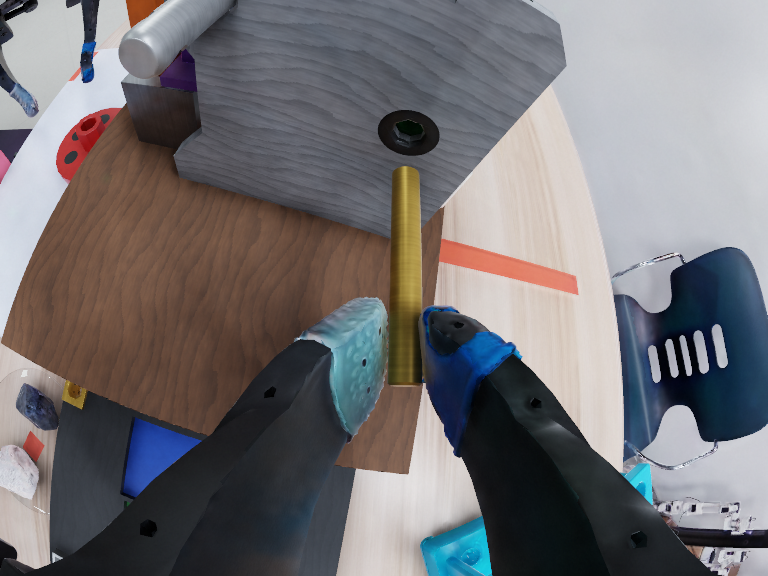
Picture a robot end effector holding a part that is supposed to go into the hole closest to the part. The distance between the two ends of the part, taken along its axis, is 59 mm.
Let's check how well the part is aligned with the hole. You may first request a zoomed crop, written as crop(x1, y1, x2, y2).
crop(280, 50, 490, 260)
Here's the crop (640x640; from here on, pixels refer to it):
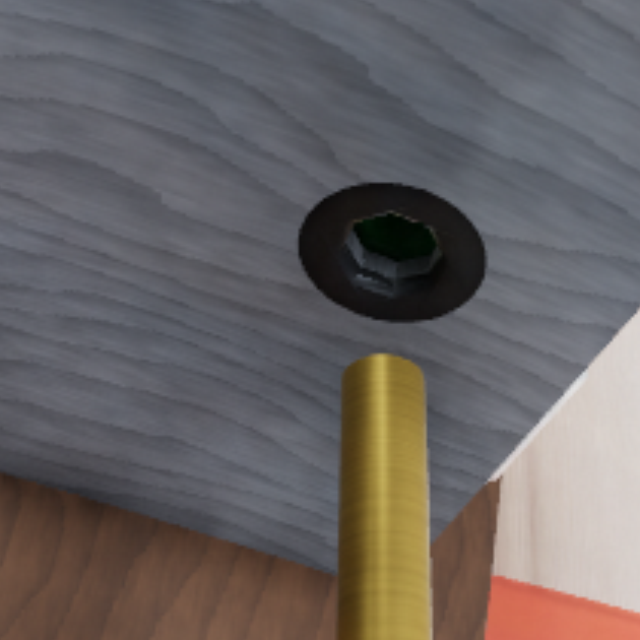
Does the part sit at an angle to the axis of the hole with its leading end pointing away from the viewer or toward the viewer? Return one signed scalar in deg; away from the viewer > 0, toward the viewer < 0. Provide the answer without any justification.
-2
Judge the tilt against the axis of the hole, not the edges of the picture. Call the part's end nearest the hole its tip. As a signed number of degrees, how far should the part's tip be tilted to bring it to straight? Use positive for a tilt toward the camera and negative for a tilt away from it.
-2°
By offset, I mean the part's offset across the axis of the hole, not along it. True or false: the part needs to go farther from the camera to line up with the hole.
False
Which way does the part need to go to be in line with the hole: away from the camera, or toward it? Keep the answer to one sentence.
It needs to go toward the camera.
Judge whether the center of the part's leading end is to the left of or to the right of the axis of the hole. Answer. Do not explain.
right
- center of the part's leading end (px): (382, 376)
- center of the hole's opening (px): (392, 255)
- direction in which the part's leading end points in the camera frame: [0.03, -0.94, 0.34]
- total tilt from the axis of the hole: 10°
